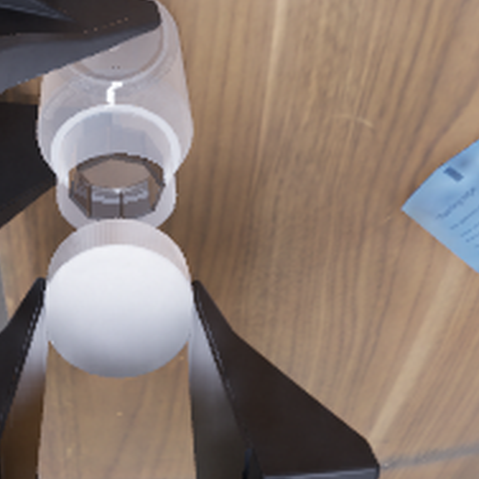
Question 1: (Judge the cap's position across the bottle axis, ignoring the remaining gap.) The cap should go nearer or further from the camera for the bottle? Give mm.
Nearer, 12.8 mm.
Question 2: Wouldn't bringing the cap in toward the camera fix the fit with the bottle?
Yes
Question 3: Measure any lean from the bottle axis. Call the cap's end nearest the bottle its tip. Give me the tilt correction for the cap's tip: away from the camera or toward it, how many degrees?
Toward the camera, 26°
